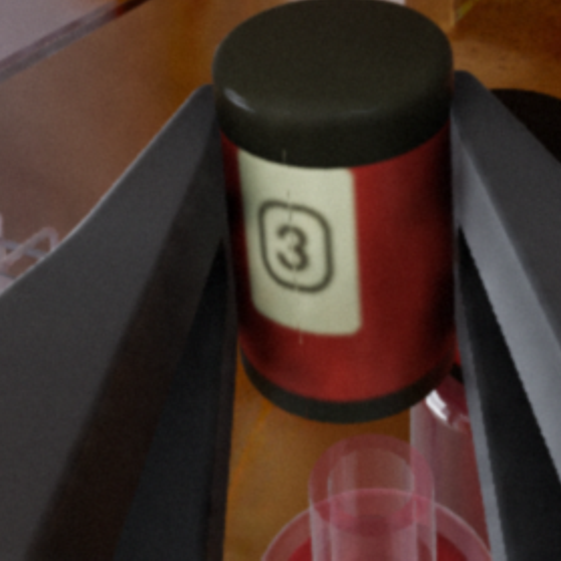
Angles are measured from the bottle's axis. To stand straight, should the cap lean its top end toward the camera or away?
away
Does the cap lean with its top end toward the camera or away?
toward
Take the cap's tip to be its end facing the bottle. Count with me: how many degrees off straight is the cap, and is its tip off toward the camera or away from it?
3 degrees, away from the camera.
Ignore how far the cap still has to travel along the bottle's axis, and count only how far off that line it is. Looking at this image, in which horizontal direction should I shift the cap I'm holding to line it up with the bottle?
To the right.
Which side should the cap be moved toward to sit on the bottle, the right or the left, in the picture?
right
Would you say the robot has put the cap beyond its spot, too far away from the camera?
No
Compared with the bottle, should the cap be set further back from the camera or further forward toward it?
Further back
